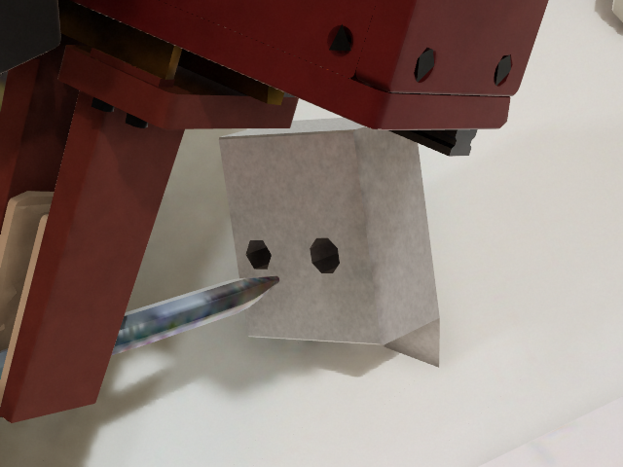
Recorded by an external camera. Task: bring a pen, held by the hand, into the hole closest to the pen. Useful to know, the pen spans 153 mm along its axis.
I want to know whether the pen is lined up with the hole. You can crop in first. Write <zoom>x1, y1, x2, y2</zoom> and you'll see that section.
<zoom>180, 160, 370, 350</zoom>
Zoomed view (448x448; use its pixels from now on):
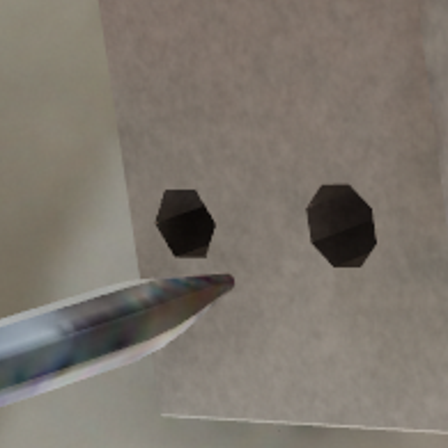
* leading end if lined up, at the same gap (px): (255, 258)
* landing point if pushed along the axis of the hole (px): (316, 247)
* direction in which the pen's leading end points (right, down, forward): [0.61, -0.22, 0.76]
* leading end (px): (231, 280)
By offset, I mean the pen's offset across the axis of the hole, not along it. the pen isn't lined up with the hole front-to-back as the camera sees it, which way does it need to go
forward, toward the camera
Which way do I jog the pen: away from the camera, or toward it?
toward
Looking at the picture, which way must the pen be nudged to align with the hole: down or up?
Up
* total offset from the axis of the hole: 4 mm
